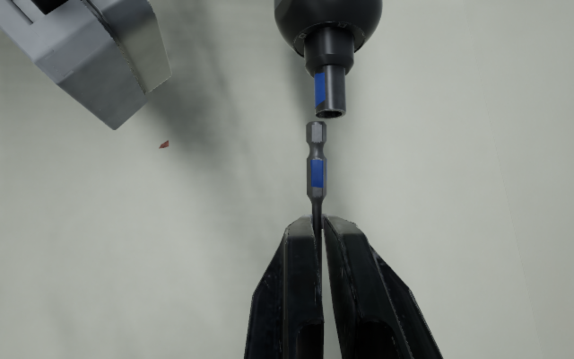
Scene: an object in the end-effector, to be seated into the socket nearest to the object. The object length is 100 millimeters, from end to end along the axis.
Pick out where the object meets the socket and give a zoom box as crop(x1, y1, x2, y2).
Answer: crop(240, 80, 350, 190)
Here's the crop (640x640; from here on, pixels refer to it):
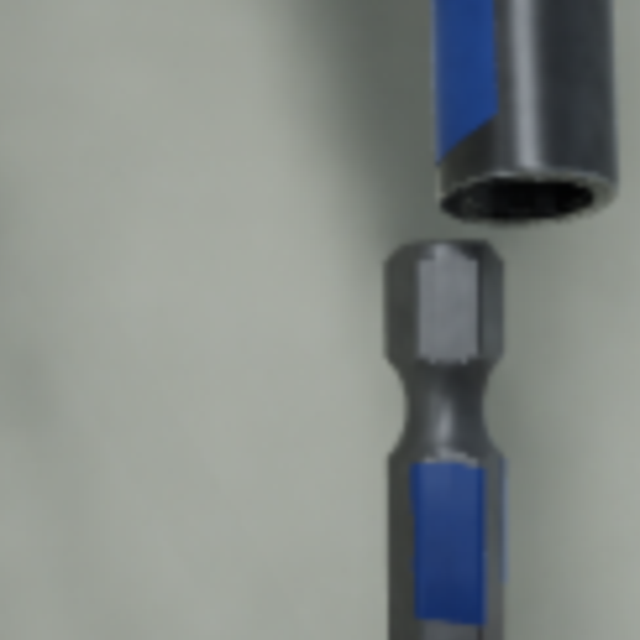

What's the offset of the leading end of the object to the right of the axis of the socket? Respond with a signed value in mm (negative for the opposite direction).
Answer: -5

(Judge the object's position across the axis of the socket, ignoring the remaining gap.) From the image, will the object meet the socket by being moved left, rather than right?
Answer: No

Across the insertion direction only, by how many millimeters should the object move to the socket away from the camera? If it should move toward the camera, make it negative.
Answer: -3 mm

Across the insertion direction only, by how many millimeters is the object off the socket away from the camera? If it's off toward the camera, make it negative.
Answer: +3 mm

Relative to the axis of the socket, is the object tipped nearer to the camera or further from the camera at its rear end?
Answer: further

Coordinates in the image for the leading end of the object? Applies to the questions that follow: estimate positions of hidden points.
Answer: (443, 242)

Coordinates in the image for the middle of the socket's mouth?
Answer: (528, 201)

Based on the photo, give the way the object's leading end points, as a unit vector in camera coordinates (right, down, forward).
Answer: [-0.02, -0.99, -0.14]

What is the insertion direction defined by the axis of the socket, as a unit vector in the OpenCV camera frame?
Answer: [-0.02, -1.00, 0.09]

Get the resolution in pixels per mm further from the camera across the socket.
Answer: 5.3

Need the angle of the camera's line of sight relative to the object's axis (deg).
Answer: 87

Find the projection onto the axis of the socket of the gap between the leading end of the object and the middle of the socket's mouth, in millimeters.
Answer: 1

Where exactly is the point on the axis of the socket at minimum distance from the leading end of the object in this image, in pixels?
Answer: (529, 222)

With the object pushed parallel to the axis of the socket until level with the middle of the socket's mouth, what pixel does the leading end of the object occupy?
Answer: (443, 222)
